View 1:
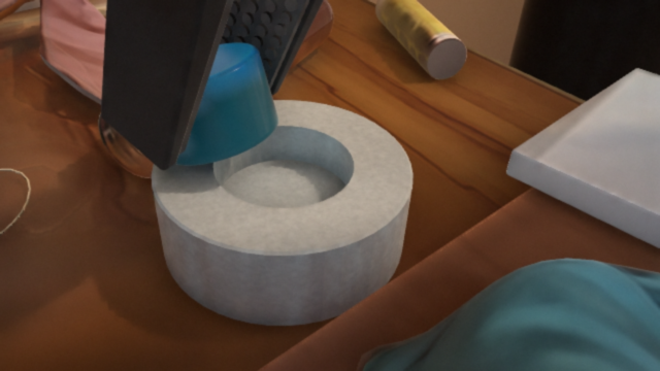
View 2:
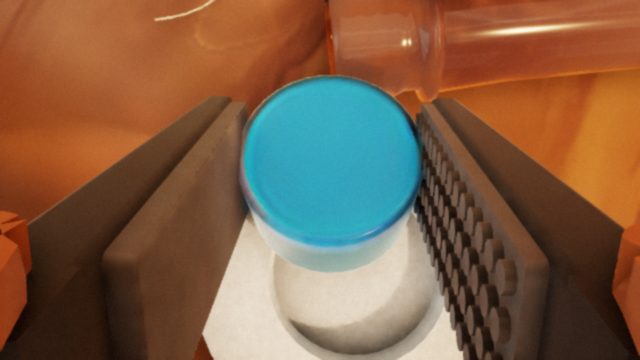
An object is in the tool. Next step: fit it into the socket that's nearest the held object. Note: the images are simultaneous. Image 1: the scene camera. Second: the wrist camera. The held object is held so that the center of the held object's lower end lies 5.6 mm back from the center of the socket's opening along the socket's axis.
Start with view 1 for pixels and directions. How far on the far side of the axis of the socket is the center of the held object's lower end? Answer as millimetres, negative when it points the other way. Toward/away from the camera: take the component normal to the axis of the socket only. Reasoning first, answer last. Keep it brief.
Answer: Leading end at (221, 136), socket at (284, 163)
Gap along the axis ≈ 5.6 mm
Pushed straight in, it lands at (222, 153)
Its miss has a component of 12.1 px farther from the camera
Scale that way ≈ 2.12 px/mm
Offset = 12.1 / 2.12 = 5.7 mm
Final answer: 5.7
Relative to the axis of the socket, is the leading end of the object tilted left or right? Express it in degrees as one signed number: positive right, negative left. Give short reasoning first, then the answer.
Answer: Leading end at (221, 136)
10 mm back along its center line: (209, 102)
If it were straight, that would be at (218, 103)
The difference has a component of 9.6 px left
At about 3.92 px/mm, that's 9.6 / 3.92 = 2.4 mm
Its rear end leans asin(2.4 / 10) = 14° that way, so its leading end points right
Final answer: 14
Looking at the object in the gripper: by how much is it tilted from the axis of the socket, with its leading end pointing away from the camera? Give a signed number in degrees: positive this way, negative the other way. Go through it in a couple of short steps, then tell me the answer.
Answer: Leading end at (221, 136)
10 mm back along its center line: (209, 102)
If it were straight, that would be at (218, 103)
The difference has a component of 3.3 px farther from the camera
At about 1.94 px/mm, that's 3.3 / 1.94 = 1.7 mm
Its rear end leans asin(1.7 / 10) = 10° that way, so its leading end points closer to the camera
Final answer: -10
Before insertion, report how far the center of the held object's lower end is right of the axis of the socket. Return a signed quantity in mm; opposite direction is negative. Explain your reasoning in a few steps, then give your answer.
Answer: Leading end at (221, 136), socket at (284, 163)
Gap along the axis ≈ 5.6 mm
Pushed straight in, it lands at (222, 153)
Its miss has a component of 61.1 px left
Scale that way ≈ 3.7 px/mm
Offset = 61.1 / 3.7 = 16.5 mm
Final answer: -16.5
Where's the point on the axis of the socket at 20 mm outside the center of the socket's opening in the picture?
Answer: (283, 98)
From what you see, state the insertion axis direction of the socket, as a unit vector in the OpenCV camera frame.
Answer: [-0.04, 0.79, 0.61]
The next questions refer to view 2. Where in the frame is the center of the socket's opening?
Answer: (358, 275)
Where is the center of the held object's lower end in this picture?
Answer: (330, 195)
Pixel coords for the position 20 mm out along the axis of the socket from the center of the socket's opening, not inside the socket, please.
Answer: (365, 284)
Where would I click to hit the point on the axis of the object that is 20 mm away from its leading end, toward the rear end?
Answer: (330, 153)
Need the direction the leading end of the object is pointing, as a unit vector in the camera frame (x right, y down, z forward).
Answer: [0.02, 0.38, 0.92]
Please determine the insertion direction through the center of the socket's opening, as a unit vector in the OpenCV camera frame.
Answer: [0.00, 0.09, 1.00]
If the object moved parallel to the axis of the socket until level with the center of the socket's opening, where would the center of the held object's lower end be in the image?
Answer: (330, 197)
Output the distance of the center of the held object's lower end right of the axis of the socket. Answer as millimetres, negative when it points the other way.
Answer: -5.8
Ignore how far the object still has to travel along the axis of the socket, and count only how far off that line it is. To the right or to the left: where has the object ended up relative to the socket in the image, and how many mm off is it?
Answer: To the left, 5.8 mm
